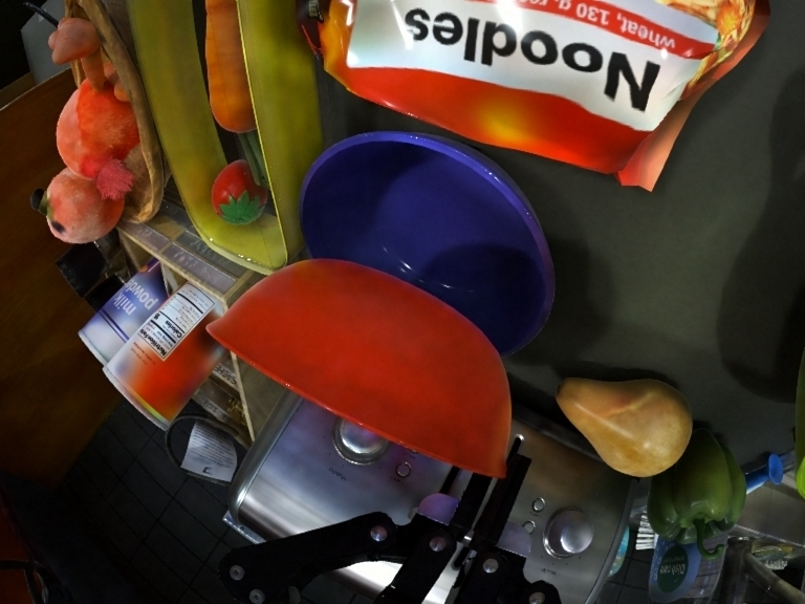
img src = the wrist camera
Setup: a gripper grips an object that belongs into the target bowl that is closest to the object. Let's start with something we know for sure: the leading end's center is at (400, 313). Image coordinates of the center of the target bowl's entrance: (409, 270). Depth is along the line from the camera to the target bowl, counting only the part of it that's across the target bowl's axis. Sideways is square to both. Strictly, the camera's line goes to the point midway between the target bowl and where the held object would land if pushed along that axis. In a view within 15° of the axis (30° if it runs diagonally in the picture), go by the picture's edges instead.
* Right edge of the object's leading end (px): (485, 356)
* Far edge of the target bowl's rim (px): (372, 326)
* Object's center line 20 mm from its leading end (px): (381, 352)
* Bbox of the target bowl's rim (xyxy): [303, 140, 545, 359]
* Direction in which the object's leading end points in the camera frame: [0.43, -0.86, 0.28]
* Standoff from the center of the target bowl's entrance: 23.3 mm
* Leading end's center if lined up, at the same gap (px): (386, 302)
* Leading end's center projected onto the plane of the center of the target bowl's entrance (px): (422, 280)
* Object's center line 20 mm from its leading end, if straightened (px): (378, 345)

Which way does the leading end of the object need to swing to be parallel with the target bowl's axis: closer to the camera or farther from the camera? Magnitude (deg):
19 deg farther

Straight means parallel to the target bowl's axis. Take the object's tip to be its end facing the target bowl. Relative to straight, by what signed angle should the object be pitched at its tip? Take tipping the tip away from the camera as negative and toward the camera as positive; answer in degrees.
-19°

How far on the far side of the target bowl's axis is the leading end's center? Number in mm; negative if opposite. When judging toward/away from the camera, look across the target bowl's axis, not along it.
0.7

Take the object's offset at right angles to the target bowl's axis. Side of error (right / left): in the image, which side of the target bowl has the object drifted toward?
Right

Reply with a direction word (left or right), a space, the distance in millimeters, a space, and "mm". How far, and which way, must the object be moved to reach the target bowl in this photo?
left 8.1 mm
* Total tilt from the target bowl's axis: 21 deg
